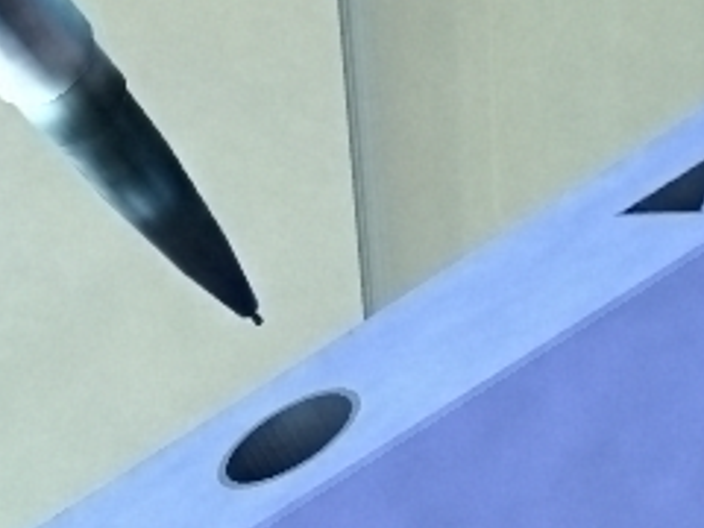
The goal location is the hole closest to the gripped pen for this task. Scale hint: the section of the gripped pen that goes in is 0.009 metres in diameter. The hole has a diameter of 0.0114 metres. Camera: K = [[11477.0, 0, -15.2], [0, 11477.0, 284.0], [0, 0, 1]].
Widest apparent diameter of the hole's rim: 145 px
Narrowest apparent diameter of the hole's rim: 55 px

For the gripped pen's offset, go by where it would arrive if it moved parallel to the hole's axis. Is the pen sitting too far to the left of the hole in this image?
No

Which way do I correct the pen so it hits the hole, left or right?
left

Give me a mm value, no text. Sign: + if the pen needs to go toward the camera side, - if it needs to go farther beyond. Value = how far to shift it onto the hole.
-3
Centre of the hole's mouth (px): x=288, y=438
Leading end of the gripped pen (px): x=259, y=322
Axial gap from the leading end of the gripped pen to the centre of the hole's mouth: 11 mm
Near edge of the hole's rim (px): x=303, y=462
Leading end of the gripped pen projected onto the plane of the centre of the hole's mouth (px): x=327, y=431
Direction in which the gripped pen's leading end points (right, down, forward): [0.54, 0.65, 0.54]
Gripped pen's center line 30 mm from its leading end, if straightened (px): x=62, y=5

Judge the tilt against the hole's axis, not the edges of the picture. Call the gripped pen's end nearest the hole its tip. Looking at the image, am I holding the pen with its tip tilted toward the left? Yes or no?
No
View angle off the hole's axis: 68 degrees
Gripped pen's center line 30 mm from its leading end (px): x=48, y=62
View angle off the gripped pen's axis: 56 degrees

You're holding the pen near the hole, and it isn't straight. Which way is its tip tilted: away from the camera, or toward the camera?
away

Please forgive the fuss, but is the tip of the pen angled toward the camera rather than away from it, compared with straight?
No
